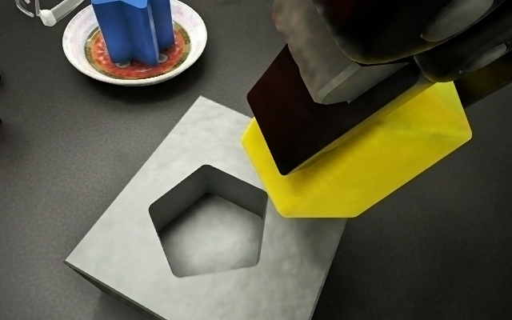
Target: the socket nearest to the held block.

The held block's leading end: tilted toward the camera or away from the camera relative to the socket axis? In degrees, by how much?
5° toward
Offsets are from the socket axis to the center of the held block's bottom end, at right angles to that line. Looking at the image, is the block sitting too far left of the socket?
No
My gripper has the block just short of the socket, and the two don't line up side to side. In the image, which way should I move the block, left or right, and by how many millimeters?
Left, 27 mm
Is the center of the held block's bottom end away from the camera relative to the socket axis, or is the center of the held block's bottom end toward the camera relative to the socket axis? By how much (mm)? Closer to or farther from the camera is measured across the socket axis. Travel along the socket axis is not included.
10 mm away
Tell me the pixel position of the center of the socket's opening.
(211,218)
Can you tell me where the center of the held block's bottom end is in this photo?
(305,163)
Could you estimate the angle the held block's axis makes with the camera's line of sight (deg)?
46
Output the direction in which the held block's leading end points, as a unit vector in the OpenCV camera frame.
[-0.38, 0.53, 0.75]
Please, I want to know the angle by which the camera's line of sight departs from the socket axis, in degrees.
23
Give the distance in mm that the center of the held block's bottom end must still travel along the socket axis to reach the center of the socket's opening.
29 mm
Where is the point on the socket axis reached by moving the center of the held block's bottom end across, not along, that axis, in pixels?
(208,177)
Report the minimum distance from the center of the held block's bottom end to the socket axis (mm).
29
